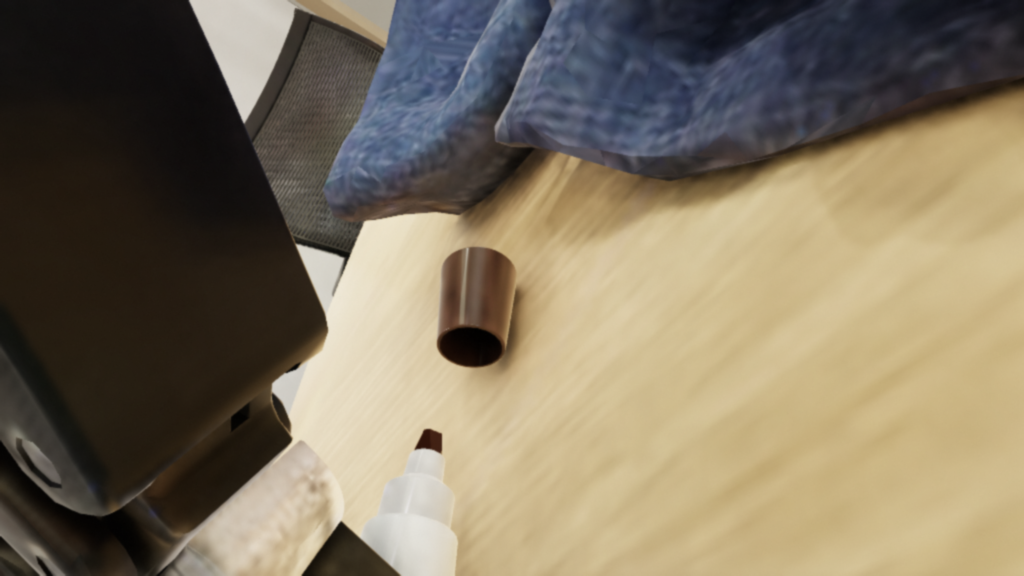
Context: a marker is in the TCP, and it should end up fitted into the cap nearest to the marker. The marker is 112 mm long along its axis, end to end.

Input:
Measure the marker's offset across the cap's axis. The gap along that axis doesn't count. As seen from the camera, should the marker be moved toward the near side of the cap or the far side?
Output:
far
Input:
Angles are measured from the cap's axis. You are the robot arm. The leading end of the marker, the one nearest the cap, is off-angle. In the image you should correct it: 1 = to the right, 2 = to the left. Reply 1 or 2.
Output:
2
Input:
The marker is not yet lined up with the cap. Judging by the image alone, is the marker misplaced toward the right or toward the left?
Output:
Toward the left
